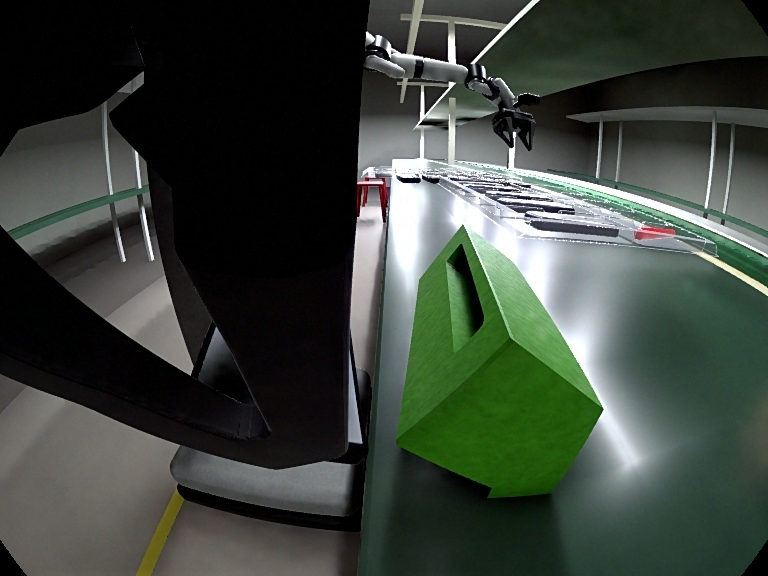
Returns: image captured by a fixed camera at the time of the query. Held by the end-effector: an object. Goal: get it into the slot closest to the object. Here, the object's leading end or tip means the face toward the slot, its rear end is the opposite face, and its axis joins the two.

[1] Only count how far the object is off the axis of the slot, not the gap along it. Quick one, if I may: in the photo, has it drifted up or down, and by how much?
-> Down, 32 mm
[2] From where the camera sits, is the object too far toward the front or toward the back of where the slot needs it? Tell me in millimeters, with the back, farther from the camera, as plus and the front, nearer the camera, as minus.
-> -3 mm
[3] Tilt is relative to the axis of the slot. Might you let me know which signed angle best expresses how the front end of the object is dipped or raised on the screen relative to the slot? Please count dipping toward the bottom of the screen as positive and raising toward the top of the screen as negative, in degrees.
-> -13.5°
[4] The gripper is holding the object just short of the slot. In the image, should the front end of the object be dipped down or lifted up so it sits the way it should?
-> down
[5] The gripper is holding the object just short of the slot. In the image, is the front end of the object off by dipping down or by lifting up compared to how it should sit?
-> up
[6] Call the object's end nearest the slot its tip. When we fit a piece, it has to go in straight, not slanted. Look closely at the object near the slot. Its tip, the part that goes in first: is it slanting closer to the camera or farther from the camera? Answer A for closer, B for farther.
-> B
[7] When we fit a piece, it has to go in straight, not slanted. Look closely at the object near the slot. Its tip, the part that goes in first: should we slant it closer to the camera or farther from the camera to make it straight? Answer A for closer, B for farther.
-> A
